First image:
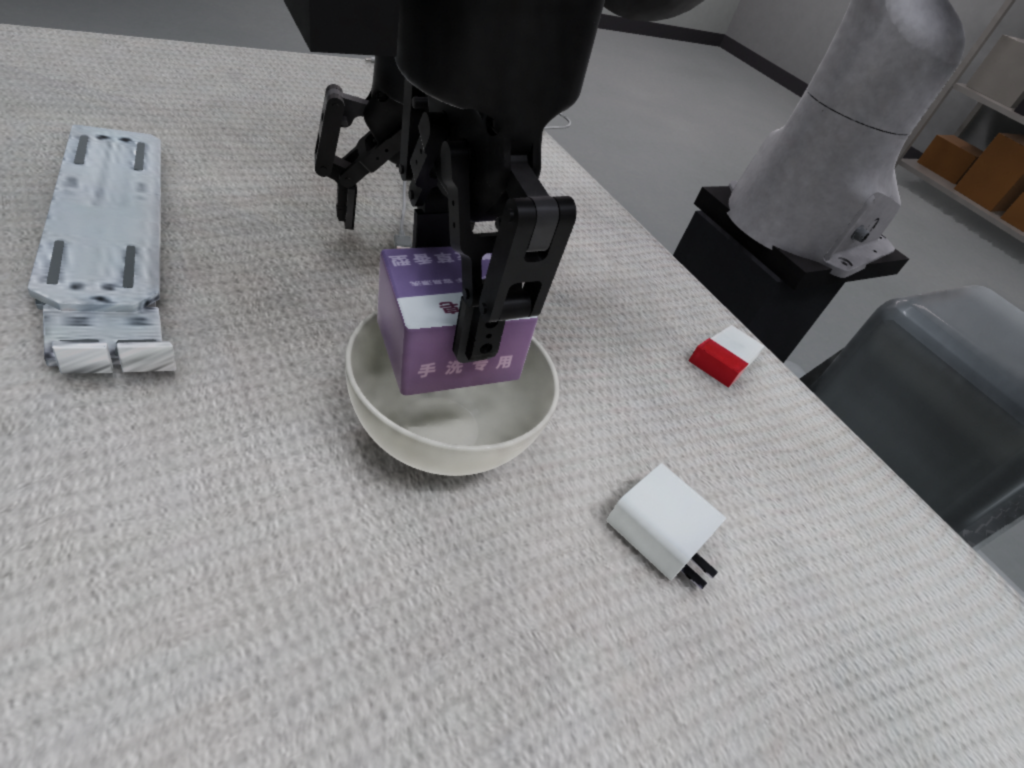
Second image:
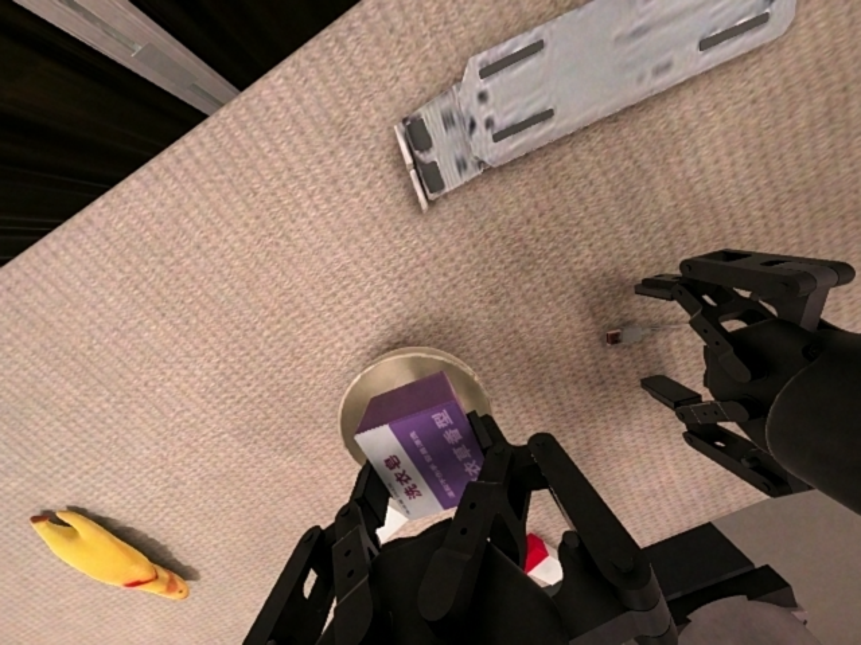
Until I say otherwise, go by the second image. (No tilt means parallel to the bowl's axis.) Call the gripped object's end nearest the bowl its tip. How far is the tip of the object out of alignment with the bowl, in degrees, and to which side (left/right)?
2 degrees, right
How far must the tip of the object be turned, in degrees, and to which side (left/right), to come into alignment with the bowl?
2 degrees, left
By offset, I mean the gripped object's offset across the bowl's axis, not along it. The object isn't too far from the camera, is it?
No, it isn't.
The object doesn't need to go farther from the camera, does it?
Yes, it does.
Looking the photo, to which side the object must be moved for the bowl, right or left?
Left
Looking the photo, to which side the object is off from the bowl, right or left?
Right
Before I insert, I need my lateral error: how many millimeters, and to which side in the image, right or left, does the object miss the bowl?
7.7 mm, right
